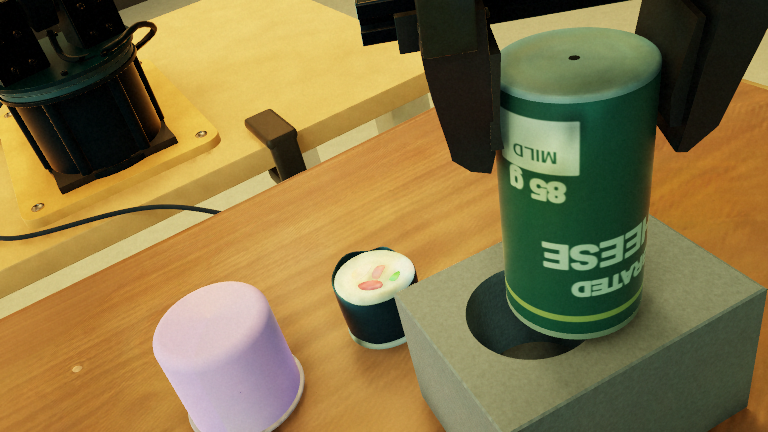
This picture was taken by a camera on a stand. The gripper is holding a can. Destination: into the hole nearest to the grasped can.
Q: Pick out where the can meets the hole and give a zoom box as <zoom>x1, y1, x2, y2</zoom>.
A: <zoom>340, 22, 750, 432</zoom>
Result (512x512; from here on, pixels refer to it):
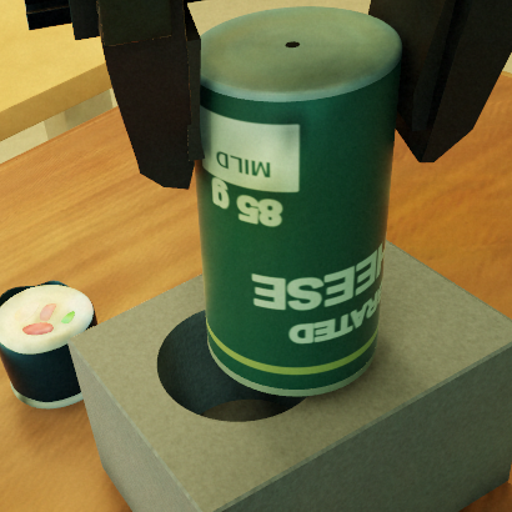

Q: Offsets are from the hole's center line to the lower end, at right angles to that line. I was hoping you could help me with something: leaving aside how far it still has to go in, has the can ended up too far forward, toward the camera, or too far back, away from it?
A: back

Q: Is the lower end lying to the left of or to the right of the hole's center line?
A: Right

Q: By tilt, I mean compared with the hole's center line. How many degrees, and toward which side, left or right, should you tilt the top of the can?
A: 3 degrees, left

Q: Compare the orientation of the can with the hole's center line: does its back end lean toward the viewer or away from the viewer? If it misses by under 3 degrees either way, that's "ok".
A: ok

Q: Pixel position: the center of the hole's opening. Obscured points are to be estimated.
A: (238, 358)

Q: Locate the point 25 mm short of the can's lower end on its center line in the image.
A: (290, 258)

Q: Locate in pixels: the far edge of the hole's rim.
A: (235, 303)

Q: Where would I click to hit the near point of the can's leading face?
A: (297, 398)

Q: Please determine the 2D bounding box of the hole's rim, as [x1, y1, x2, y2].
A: [156, 303, 323, 421]

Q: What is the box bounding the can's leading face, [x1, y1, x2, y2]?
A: [207, 285, 376, 398]

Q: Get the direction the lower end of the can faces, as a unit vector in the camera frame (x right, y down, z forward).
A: [0.16, 0.80, 0.58]

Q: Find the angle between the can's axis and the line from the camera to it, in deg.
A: 47

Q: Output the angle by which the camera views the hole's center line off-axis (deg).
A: 45

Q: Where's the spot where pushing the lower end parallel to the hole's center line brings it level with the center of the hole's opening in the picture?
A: (290, 344)

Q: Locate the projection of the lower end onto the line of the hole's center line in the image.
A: (237, 351)
